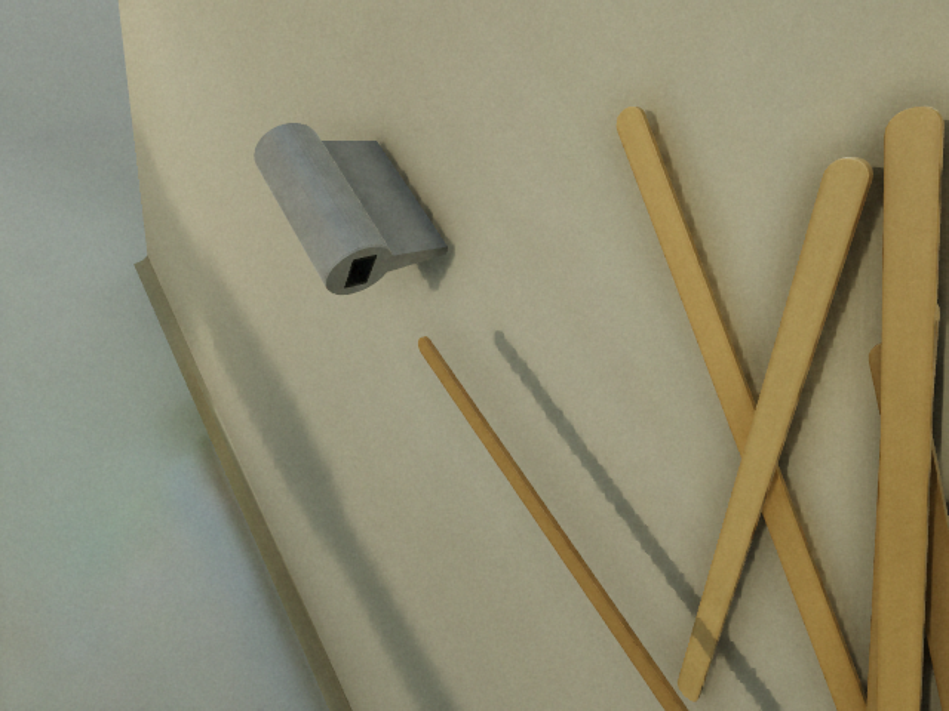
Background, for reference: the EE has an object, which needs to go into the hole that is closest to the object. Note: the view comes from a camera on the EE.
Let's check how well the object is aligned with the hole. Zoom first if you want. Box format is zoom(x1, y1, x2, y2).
zoom(200, 210, 490, 500)
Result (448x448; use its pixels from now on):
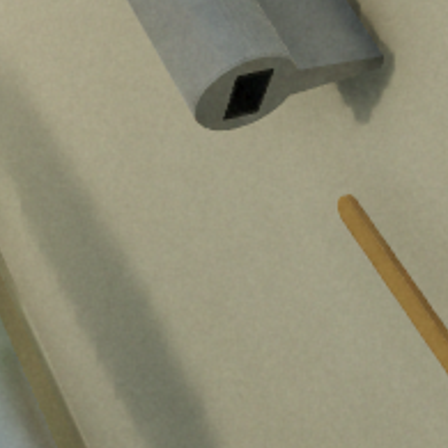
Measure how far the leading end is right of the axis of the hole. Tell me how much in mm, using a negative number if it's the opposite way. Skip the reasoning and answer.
+3.7
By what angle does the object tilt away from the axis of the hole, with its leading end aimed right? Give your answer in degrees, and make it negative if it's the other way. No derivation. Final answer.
-3
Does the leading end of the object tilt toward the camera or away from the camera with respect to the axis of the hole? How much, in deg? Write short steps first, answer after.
If it were straight, the object would be seen about 69° from end-on
It's seen about 67° from end-on
Its back end leans 69 - 67 = 2° toward the camera, so its leading end points away from the camera
Answer: away, 2°
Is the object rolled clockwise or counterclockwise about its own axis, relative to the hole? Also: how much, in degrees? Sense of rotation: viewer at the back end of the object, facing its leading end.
Hard to tell from this view: probably between 11° clockwise and 21° counterclockwise. A closer look or another angle would help.
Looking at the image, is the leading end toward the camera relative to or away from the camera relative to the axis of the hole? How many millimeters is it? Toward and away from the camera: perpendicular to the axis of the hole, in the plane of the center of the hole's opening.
toward, 0.8 mm
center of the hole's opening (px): (248, 94)
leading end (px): (341, 198)
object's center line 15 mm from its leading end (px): (399, 282)
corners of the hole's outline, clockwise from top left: (238, 79), (270, 72), (256, 109), (226, 116)
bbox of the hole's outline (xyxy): [226, 72, 270, 116]
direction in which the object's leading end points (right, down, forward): [-0.55, -0.77, 0.32]
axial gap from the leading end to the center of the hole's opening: 22.1 mm
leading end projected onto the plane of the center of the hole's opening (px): (268, 80)
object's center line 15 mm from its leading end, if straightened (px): (395, 286)
